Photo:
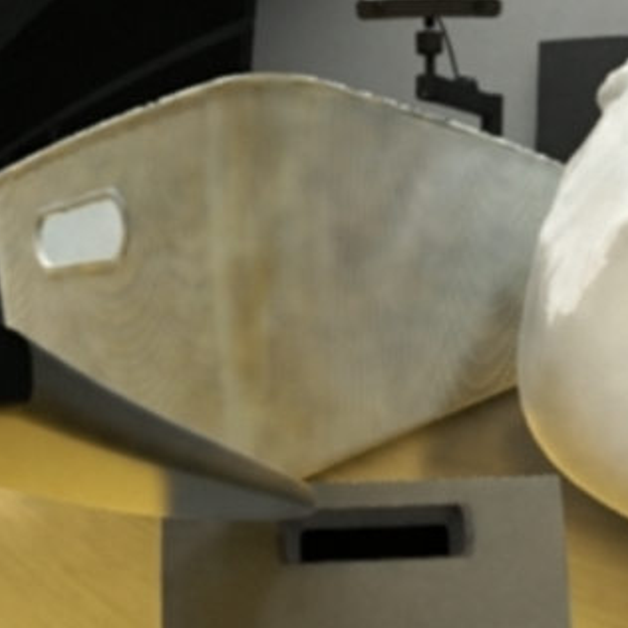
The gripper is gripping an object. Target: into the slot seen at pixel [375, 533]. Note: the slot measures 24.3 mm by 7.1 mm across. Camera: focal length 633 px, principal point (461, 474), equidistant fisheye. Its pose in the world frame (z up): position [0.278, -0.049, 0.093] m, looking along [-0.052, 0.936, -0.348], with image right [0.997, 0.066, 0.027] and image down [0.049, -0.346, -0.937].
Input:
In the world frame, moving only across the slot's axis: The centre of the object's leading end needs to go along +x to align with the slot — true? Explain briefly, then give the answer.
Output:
Move right ≈ 16.0 mm, along [0.98, 0.18, -0.05]
Move down in the image ≈ 2.0 mm, along [0.06, -0.55, -0.83]
x: 16.0 × 0.98 + 2.0 × 0.06 = 15.8 mm
Final answer: Yes
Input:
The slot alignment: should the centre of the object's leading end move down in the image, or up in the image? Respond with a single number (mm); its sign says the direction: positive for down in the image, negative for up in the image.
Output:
+2.0
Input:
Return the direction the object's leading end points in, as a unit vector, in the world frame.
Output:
[-0.18, 0.88, -0.45]
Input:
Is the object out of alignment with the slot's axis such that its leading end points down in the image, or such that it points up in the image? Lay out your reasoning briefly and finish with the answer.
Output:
Leading end at (256, 512)
50 mm back along its center line: (97, 466)
If it were straight, that would be at (113, 362)
The difference has a component of 103.5 px down in the image
At about 16.74 px/mm, that's 103.5 / 16.74 = 6.2 mm
Its rear end leans asin(6.2 / 50) = 7° that way, so its leading end points up in the image
Final answer: Up
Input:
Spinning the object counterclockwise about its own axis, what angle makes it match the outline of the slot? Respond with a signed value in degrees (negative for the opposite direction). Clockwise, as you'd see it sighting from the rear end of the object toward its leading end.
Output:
+1
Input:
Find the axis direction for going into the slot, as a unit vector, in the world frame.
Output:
[-0.18, 0.81, -0.56]
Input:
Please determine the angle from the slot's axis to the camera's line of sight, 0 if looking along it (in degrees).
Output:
8°
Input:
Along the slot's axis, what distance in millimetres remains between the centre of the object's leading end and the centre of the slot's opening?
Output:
Hard to tell from nearly end-on: about 0 to 5 mm. A look from the side would settle it.
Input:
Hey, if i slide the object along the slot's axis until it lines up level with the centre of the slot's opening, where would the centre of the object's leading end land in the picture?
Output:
(258, 514)
